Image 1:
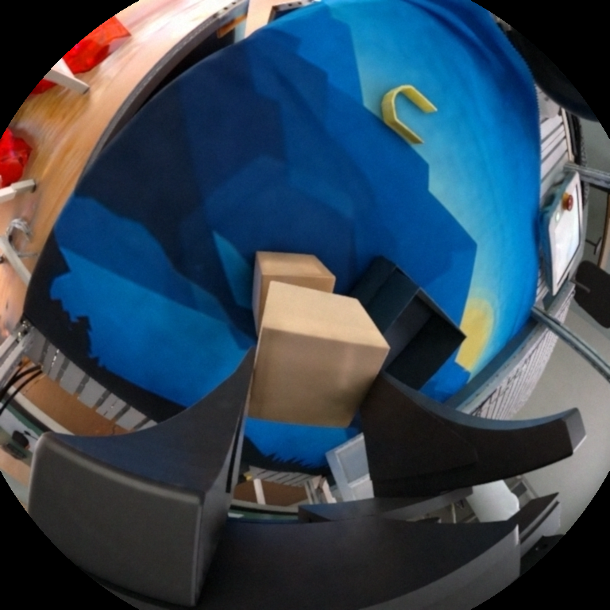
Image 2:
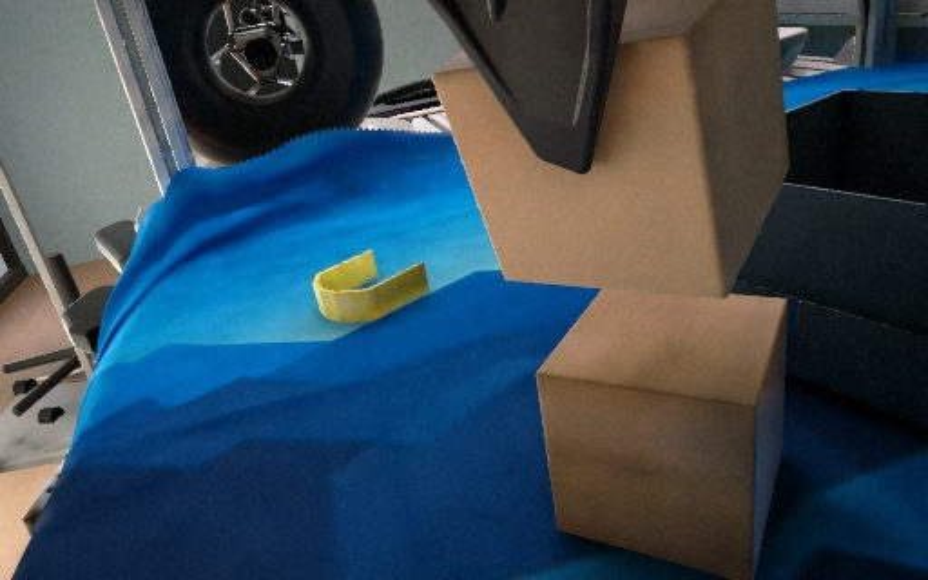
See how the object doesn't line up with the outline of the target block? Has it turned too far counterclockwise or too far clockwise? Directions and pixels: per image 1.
clockwise
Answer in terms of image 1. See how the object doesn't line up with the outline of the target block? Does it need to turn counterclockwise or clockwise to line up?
counterclockwise
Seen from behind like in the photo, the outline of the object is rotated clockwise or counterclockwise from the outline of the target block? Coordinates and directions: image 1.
clockwise
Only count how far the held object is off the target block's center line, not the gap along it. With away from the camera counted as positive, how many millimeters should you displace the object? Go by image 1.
4 mm
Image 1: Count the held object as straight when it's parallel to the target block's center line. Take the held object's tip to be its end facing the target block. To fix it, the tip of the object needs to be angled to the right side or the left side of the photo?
It needs to be angled to the left side.
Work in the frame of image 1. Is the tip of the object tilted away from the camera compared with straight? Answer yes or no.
yes
